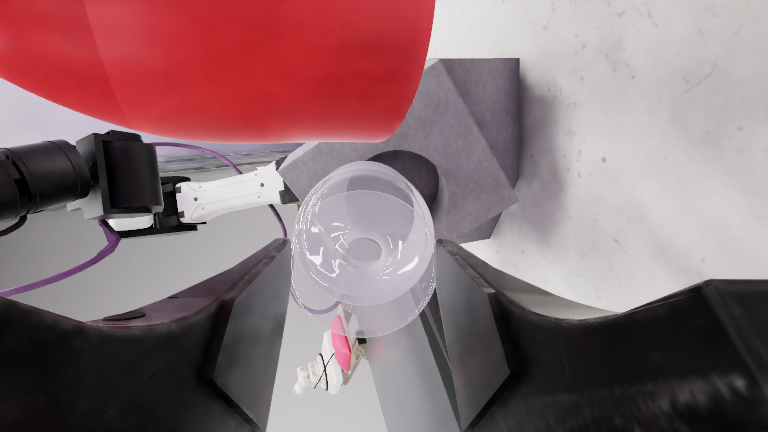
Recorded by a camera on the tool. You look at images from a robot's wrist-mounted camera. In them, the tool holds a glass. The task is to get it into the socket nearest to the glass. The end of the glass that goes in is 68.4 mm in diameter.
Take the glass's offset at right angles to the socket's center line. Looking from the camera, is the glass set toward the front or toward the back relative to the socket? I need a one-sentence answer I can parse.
It is set toward the front.
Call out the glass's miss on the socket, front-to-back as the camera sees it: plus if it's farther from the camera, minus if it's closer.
-4.1 mm
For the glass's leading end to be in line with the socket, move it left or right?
right
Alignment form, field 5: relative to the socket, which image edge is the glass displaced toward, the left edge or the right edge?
Left edge
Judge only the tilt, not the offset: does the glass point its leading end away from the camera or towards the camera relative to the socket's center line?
away
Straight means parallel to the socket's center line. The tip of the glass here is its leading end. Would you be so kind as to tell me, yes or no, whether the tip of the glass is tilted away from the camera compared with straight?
Yes
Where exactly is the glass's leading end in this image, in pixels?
(365, 213)
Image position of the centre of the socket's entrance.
(396, 200)
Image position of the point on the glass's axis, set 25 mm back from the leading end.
(365, 221)
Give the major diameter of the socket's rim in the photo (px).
103
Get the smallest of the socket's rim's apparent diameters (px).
96
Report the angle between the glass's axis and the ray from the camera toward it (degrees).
10
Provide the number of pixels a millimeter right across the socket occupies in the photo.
1.4
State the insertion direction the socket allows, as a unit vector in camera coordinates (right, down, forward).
[-0.05, -0.37, 0.93]
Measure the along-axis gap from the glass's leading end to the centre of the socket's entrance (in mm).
27.0
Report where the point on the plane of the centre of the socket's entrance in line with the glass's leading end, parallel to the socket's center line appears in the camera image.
(365, 199)
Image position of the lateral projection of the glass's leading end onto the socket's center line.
(400, 214)
